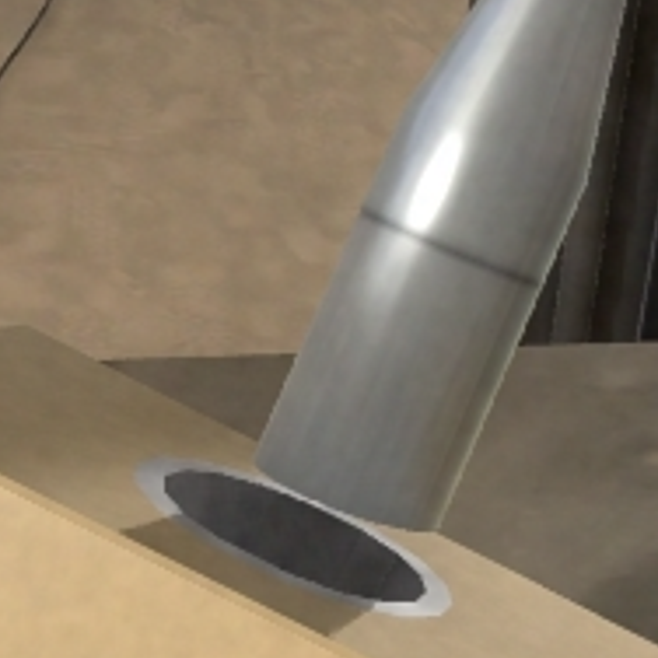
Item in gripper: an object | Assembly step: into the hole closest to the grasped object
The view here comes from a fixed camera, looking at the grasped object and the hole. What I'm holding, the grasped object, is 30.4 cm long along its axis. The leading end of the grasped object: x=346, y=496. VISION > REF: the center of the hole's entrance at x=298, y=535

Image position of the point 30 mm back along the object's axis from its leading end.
x=487, y=141

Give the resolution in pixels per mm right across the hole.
13.5

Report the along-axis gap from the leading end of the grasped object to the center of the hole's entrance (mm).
3.4 mm

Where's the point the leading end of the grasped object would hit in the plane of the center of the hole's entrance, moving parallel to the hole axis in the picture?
x=326, y=535

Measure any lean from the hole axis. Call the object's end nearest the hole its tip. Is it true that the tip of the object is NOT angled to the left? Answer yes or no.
yes

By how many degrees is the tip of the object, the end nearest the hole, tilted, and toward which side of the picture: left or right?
6° to the right

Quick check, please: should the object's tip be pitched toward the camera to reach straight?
No

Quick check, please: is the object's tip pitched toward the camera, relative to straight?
Yes

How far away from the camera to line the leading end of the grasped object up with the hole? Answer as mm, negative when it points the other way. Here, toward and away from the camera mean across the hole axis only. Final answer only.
-3.0

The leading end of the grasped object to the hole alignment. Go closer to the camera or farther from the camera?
closer

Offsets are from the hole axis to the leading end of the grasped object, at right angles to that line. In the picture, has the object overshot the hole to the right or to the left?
It has overshot to the right.

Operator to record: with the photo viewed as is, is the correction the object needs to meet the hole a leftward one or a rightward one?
Leftward
